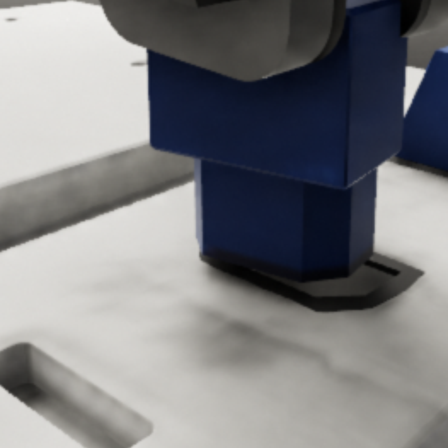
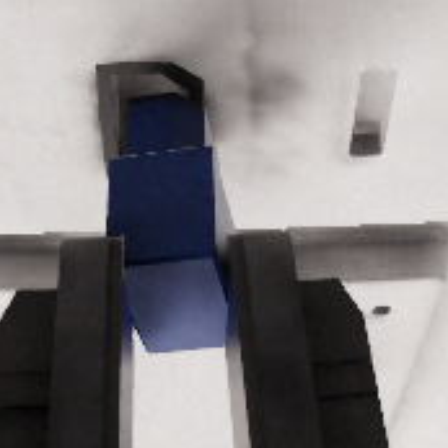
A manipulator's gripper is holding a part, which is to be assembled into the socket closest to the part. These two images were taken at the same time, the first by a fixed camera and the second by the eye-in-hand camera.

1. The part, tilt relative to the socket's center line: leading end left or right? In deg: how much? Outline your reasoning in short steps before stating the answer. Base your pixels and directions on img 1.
Leading end at (274, 250)
10 mm back along its center line: (275, 155)
If it were straight, that would be at (276, 155)
The difference has a component of 0.4 px left
At about 10.48 px/mm, that's 0.4 / 10.48 = 0.0 mm
Its tail end leans asin(0.0 / 10) = 0° that way
Answer: 0°

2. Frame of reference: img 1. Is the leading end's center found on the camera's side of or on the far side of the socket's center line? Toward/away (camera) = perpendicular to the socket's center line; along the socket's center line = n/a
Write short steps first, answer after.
Img 1: leading end at (274, 250), socket at (300, 260)
Img 2: leading end at (177, 137), socket at (151, 123)
Let g be the gap along the axis, d the offset away from img 1's camera, and s the offset to the right in img 1
s ≈ -2.6 mm
In img 1 it looks 0.9 mm out along the axis: 0.89 g + 0.45 d + 0.01 s = 0.9
In img 2 it looks 3.3 mm across the axis (right is positive): -0.74 d - 0.67 s = 3.3
Solving: g = 2.1 mm, d = -2.1 mm
Answer: Camera's side

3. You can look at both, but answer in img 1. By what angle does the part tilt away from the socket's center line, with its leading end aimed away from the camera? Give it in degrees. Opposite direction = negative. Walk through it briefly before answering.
If it were straight, the part would be seen about 64° from end-on
It's seen about 65° from end-on
Its tail end leans 65 - 64 = 1° away from the camera, so its leading end points towards the camera
Answer: -1

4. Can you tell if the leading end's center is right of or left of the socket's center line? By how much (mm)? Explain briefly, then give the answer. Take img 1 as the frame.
Leading end at (274, 250), socket at (300, 260)
Gap along the axis ≈ 2.1 mm
Pushed straight in, it lands at (274, 269)
Its miss has a component of 26.0 px left
Scale that way ≈ 9.89 px/mm
Offset = 26.0 / 9.89 = 2.6 mm
Answer: Left, 2.6 mm
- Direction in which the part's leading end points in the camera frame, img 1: [-0.02, 0.96, 0.29]
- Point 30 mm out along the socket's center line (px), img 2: (151, 323)
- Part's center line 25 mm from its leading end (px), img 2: (178, 305)
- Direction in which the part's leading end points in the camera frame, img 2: [0.02, -0.74, 0.67]
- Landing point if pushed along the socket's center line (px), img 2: (177, 125)
